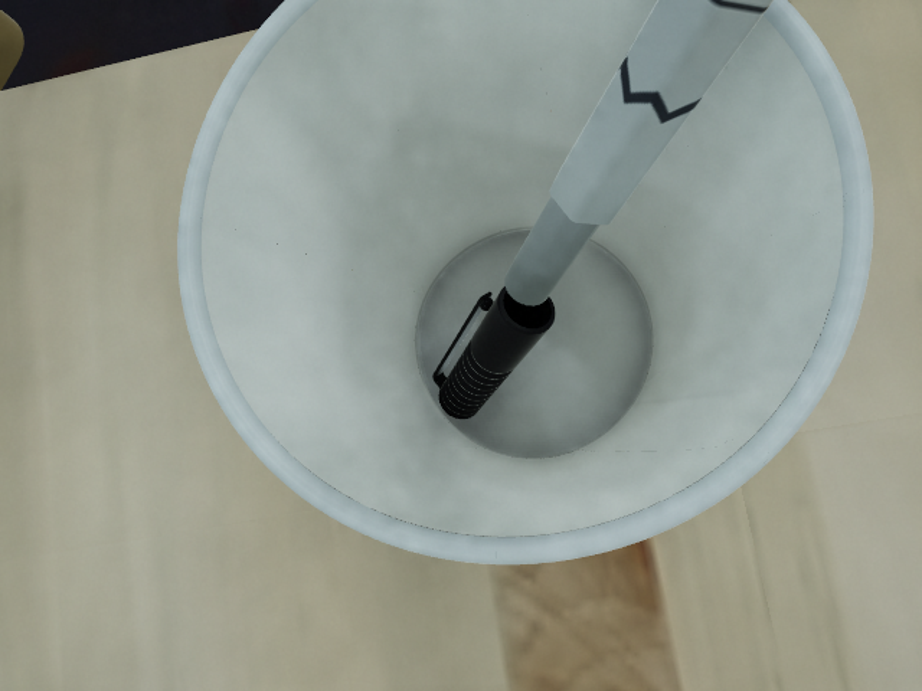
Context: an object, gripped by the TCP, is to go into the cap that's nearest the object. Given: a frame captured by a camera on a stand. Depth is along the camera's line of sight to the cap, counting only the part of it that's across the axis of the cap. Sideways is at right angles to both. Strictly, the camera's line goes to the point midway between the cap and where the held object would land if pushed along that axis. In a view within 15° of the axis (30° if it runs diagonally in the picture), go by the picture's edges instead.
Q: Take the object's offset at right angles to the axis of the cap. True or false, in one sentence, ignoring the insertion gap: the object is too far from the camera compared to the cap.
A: False, it is not too far from the camera.

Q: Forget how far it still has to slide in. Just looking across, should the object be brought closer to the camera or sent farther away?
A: farther away

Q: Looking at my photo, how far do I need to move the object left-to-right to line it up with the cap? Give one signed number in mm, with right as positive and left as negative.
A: +2.4 mm

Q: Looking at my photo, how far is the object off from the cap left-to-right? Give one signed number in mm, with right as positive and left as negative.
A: -2.4 mm

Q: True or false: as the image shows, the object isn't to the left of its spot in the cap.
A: False

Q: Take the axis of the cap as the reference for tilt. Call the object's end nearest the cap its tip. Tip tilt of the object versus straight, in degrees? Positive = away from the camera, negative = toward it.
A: +4°

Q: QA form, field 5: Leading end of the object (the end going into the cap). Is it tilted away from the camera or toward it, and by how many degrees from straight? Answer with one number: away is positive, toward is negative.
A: 4°

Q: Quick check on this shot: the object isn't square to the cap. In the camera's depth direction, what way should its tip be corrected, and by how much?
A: Toward the camera, 4°
